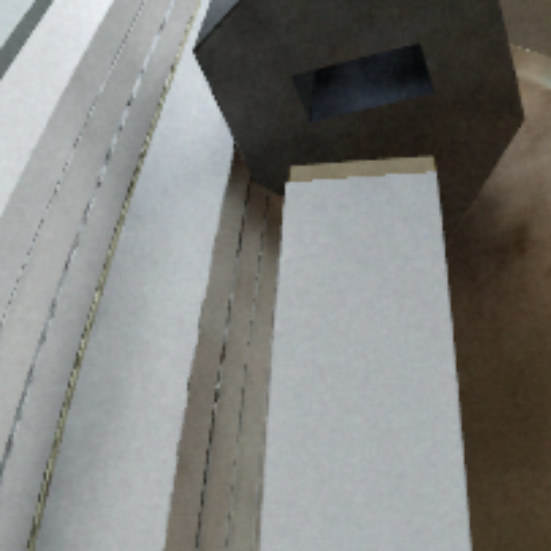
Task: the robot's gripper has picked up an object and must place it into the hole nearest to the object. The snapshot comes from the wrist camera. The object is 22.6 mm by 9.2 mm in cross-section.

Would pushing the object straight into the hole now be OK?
No. Tilt the object's rear end 4 degrees toward the viewer, pivoting on its leading end. Roll it 11 degrees anticlockwise, as seen from its rear end. Then slide it straight in.
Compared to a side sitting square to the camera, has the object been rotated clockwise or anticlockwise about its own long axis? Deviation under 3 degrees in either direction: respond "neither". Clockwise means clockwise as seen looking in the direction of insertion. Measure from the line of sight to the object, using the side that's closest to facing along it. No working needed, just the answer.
anticlockwise
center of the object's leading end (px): (363, 171)
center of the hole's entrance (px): (363, 83)
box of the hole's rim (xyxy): [290, 43, 434, 123]
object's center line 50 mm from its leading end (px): (366, 441)
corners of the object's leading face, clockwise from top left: (289, 165), (434, 154), (435, 178), (294, 188)
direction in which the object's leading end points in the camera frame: [-0.01, -0.80, 0.60]
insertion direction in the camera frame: [-0.01, -0.76, 0.65]
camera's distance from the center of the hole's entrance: 16.0 cm
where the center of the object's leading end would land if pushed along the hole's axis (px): (363, 84)
